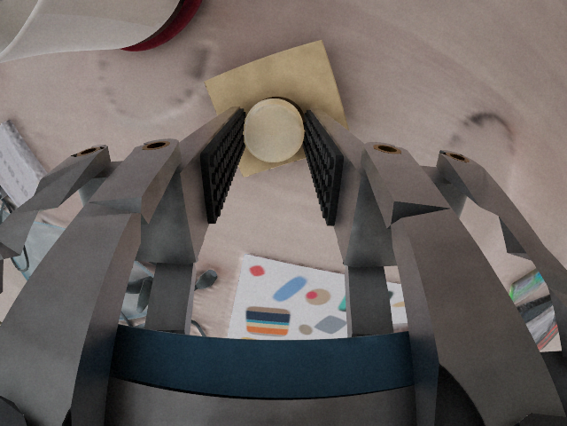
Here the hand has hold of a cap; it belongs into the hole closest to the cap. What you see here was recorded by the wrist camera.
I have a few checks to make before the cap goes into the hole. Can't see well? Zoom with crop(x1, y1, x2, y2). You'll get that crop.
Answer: crop(220, 50, 340, 170)
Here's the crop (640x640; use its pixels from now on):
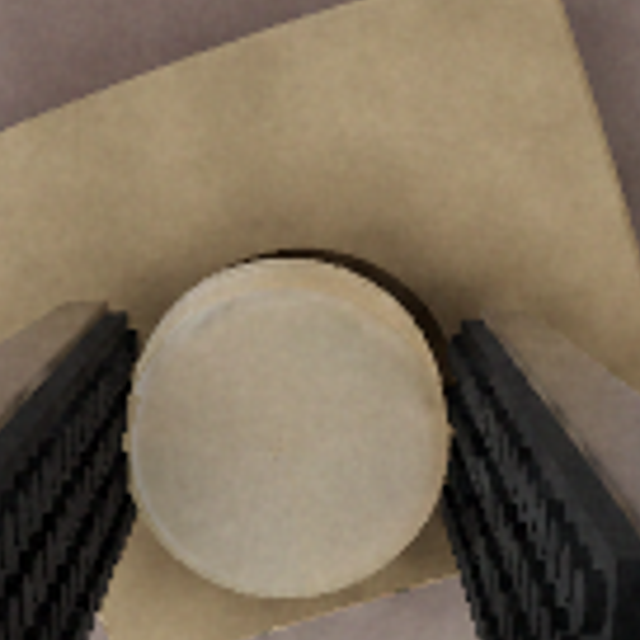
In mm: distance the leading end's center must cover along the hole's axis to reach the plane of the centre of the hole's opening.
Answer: Can't tell exactly when looking along the axis: roughly 0 to 14 mm. A side view would help.
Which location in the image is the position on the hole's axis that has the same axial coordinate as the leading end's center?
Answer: (302, 404)
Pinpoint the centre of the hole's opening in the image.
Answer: (303, 401)
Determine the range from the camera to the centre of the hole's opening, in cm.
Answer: 14.3 cm
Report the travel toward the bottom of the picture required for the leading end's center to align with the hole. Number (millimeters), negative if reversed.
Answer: 0
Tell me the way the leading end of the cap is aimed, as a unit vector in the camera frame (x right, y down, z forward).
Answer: [-0.02, -0.53, 0.85]
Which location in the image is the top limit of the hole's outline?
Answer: (302, 248)
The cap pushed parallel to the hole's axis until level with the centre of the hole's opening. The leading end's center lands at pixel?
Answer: (288, 404)
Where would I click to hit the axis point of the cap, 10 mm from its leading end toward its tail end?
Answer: (285, 431)
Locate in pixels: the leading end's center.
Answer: (287, 406)
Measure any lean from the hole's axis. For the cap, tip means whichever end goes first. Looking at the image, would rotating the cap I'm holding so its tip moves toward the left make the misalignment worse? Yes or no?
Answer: Yes
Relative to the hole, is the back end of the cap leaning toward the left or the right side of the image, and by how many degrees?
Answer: Toward the right side, 4 degrees
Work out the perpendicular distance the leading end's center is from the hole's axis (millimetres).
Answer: 2
